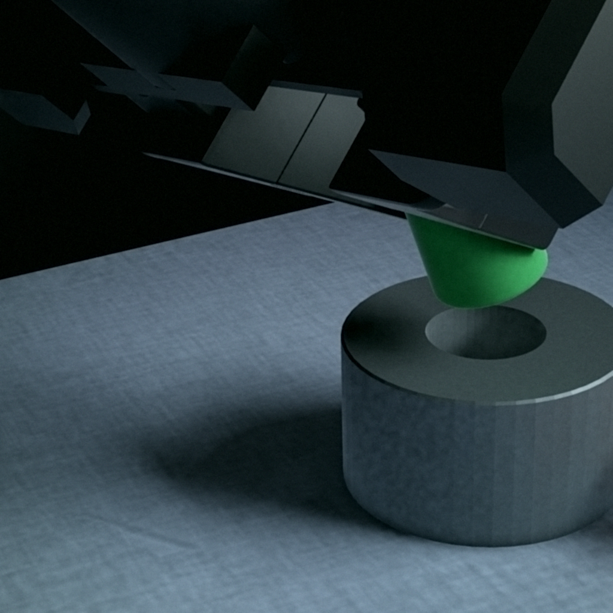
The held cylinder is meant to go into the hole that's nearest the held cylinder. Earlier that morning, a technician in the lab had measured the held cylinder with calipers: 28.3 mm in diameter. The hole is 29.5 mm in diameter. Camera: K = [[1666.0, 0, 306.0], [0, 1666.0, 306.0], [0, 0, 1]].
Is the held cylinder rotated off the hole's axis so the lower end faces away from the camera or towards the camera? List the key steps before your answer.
Lower end at (491, 277)
10 mm back along its center line: (479, 242)
If it were straight, that would be at (492, 238)
The difference has a component of 1.6 px towards the camera
At about 1.73 px/mm, that's 1.6 / 1.73 = 0.9 mm
Its top leans asin(0.9 / 10) = 5° that way, so its lower end points away from the camera
So: Away
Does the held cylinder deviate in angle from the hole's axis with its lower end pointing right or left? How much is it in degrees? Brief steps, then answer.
Lower end at (491, 277)
10 mm back along its center line: (479, 242)
If it were straight, that would be at (492, 238)
The difference has a component of 12.7 px left
At about 4.26 px/mm, that's 12.7 / 4.26 = 3.0 mm
Its top leans asin(3.0 / 10) = 17° that way, so its lower end points right
So: 17 degrees right
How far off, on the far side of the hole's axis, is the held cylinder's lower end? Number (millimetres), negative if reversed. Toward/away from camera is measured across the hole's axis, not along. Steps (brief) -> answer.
Lower end at (491, 277), hole at (485, 331)
Gap along the axis ≈ 15.9 mm
Pushed straight in, it lands at (489, 335)
Its miss has a component of 4.6 px towards the camera
Scale that way ≈ 1.88 px/mm
Offset = 4.6 / 1.88 = 2.4 mm
So: -2.4
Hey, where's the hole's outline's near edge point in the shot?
(485, 359)
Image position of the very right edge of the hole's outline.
(546, 332)
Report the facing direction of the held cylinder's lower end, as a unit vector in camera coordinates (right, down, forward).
[0.33, 0.82, 0.47]
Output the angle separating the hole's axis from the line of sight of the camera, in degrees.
63
